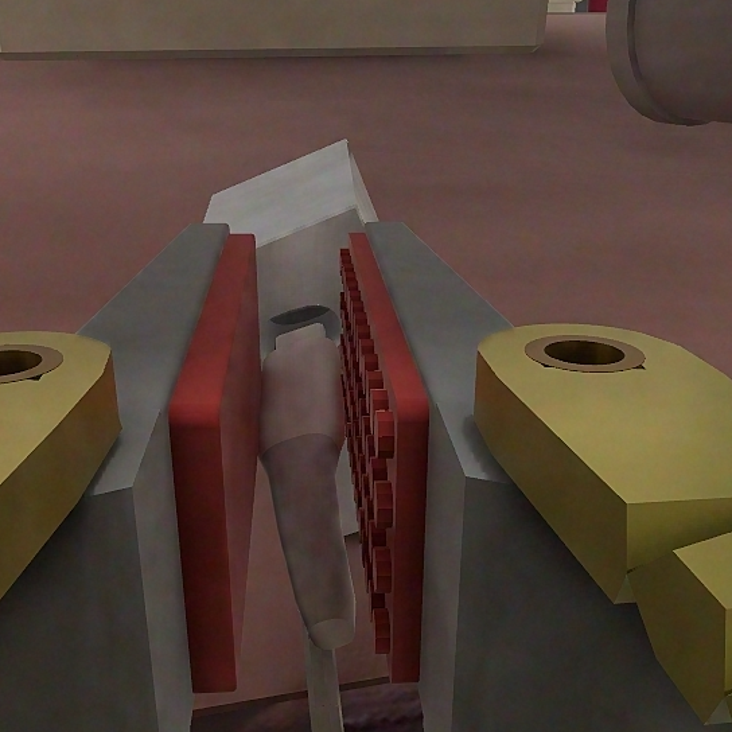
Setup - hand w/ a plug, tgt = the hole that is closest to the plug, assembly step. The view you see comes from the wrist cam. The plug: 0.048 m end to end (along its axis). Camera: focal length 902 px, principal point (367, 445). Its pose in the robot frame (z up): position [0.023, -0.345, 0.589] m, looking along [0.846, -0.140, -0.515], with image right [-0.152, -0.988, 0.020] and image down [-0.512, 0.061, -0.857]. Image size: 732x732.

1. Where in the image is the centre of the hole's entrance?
(298, 337)
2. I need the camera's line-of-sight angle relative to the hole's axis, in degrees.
24°
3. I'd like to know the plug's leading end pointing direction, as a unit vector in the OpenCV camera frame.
[-0.09, -0.59, 0.80]
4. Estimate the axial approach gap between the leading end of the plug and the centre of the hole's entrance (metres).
0.011 m
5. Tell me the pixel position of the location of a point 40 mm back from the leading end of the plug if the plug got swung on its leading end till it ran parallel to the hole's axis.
(296, 505)
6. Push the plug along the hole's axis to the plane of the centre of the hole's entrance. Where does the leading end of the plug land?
(300, 301)
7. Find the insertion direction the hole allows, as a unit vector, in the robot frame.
[1.00, -0.10, 0.00]
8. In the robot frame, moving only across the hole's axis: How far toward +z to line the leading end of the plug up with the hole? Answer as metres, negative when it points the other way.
-0.006
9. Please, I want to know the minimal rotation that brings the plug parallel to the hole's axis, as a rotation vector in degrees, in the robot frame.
[0, 5, -2]
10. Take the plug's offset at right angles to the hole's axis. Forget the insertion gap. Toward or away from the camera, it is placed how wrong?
Too much toward the camera
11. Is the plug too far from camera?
No
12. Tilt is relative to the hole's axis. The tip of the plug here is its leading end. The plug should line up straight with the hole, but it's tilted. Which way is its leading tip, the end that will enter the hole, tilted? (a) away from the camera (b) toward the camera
b
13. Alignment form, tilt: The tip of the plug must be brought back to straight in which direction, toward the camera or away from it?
The tip must be brought back 5° away from the camera.
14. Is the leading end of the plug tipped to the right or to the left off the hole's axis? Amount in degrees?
Left, 2°
